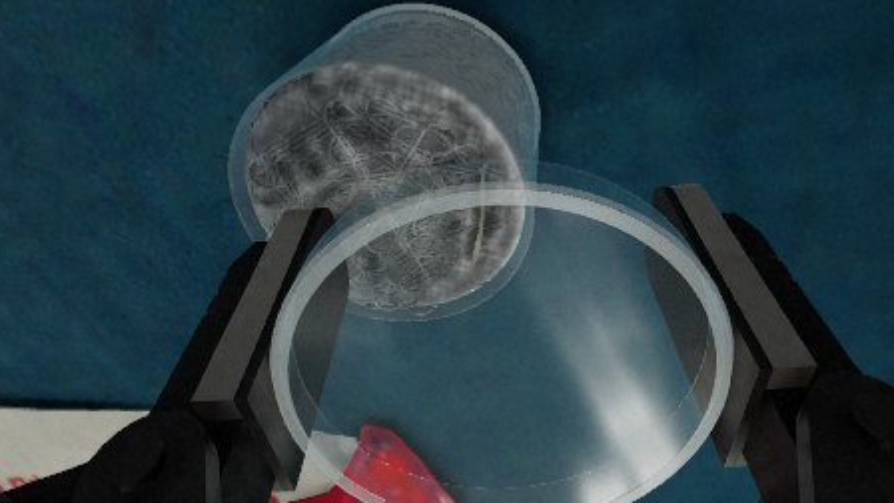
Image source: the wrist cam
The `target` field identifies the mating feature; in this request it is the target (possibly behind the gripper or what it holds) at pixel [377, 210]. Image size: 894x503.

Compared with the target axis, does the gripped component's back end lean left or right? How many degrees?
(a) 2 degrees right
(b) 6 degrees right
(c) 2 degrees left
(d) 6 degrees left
b
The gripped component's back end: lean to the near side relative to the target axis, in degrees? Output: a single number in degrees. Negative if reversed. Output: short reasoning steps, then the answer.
Leading end at (500, 349)
10 mm back along its center line: (503, 410)
If it were straight, that would be at (493, 415)
The difference has a component of 6.6 px to the near side
At about 5.24 px/mm, that's 6.6 / 5.24 = 1.3 mm
Its back end leans asin(1.3 / 10) = 7° that way, so its leading end points to the far side
Answer: 7
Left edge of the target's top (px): (224, 164)
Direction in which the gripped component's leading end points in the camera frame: [-0.01, -0.39, 0.92]
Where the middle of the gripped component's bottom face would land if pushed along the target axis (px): (513, 237)
